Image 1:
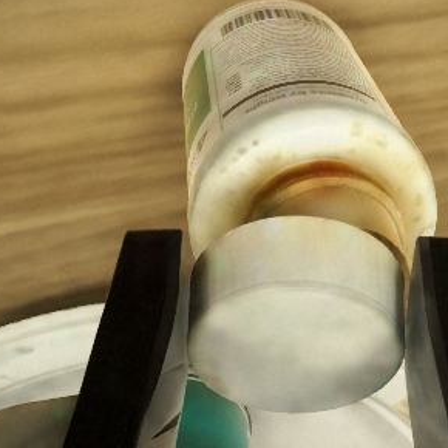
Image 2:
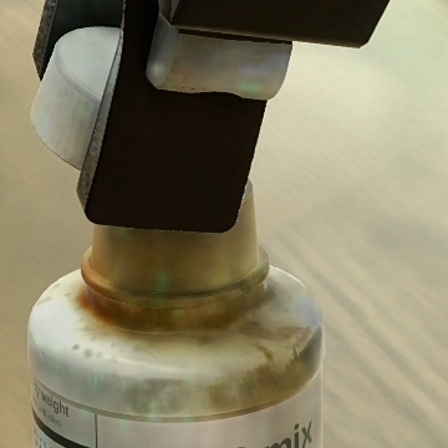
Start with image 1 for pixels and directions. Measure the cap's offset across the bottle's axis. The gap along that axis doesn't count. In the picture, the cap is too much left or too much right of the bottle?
Too much left
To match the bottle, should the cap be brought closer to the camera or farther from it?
Farther
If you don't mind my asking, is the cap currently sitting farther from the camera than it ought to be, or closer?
closer
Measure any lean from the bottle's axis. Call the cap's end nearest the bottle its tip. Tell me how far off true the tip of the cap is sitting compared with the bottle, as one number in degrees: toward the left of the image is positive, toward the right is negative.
-11°
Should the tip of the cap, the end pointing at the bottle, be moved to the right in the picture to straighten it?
No
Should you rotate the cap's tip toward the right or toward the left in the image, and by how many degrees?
Toward the left, 11°
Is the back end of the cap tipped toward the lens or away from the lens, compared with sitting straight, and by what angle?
Away from the lens, 15°
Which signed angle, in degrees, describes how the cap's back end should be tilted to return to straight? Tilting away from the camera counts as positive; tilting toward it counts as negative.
-15°
